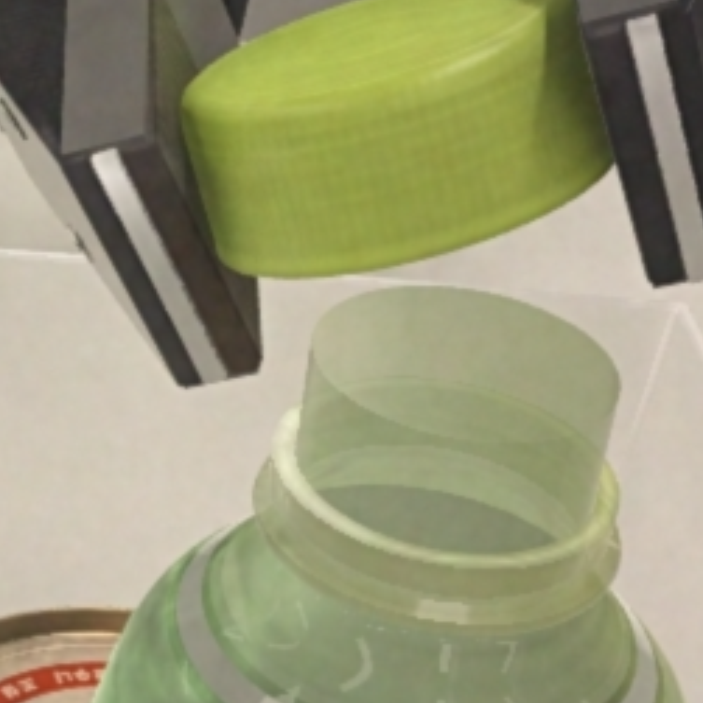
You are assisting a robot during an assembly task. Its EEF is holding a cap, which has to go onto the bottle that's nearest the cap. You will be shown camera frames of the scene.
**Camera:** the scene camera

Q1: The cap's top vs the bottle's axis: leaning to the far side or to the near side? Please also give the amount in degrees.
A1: far side, 6°
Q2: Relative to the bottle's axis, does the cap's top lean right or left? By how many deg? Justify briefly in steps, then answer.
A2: Leading end at (413, 194)
10 mm back along its center line: (378, 66)
If it were straight, that would be at (435, 68)
The difference has a component of 57.0 px left
At about 14.19 px/mm, that's 57.0 / 14.19 = 4.0 mm
Its top leans asin(4.0 / 10) = 24° that way, so its leading end points right
Final answer: left, 24°
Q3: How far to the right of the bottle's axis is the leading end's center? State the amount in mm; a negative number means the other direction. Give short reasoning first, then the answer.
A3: Leading end at (413, 194), bottle at (463, 359)
Gap along the axis ≈ 21.4 mm
Pushed straight on, it lands at (372, 439)
Its miss has a component of 76.0 px left
Scale that way ≈ 12.6 px/mm
Offset = 76.0 / 12.6 = 6.0 mm
Final answer: -6.0
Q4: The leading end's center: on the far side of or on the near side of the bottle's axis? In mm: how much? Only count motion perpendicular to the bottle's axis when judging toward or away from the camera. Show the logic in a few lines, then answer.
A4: Leading end at (413, 194), bottle at (463, 359)
Gap along the axis ≈ 21.4 mm
Pushed straight on, it lands at (372, 439)
Its miss has a component of 95.3 px to the near side
Scale that way ≈ 6.26 px/mm
Offset = 95.3 / 6.26 = 15.2 mm
Final answer: near side, 15.2 mm
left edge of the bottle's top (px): (310, 331)
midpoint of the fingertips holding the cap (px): (405, 212)
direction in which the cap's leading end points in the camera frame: [0.31, 0.91, 0.29]
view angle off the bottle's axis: 61°
